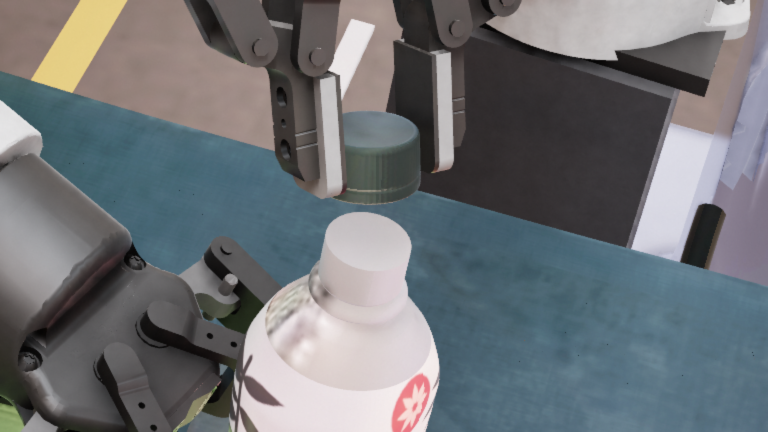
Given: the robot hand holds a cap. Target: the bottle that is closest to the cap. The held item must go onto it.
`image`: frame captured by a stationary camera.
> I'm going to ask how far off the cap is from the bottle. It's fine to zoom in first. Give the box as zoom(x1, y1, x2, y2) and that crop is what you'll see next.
zoom(230, 70, 490, 330)
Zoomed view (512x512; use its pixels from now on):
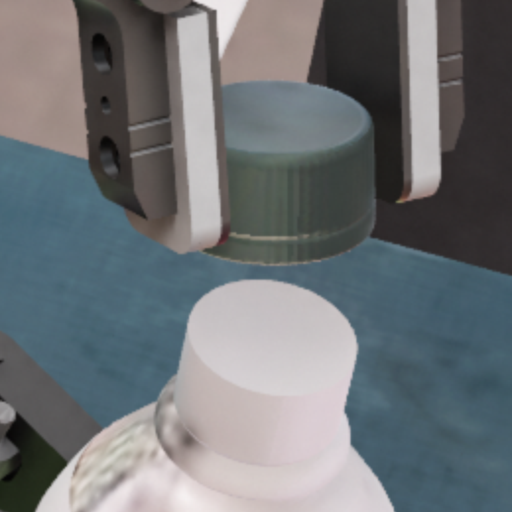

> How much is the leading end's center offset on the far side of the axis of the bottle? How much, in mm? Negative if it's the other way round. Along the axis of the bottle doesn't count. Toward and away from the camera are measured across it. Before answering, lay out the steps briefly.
Leading end at [271, 221], bottle at [272, 336]
Gap along the axis ≈ 24.4 mm
Pushed straight on, it lands at [246, 340]
Its miss has a component of 9.5 px closer to the camera
Scale that way ≈ 4.16 px/mm
Offset = 9.5 / 4.16 = 2.3 mm
Final answer: -2.3

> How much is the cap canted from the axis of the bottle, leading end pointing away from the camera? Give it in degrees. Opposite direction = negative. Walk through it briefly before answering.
If it were straight, the cap would be seen about 51° from end-on
It's seen about 65° from end-on
Its tail end leans 65 - 51 = 14° farther from the camera, so its leading end points closer to the camera
Final answer: -14

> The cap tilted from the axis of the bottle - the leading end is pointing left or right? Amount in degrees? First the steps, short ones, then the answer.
Leading end at [271, 221]
10 mm back along its center line: [272, 162]
If it were straight, that would be at [281, 171]
The difference has a component of 11.2 px left
At about 6.59 px/mm, that's 11.2 / 6.59 = 1.7 mm
Its tail end leans asin(1.7 / 10) = 10° that way, so its leading end points right
Final answer: Right, 10°

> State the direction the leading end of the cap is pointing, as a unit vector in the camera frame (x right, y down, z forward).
[-0.02, 0.90, 0.44]

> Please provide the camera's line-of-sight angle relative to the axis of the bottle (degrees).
49°

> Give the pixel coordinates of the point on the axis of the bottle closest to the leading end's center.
[298, 218]

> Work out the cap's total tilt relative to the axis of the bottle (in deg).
17°
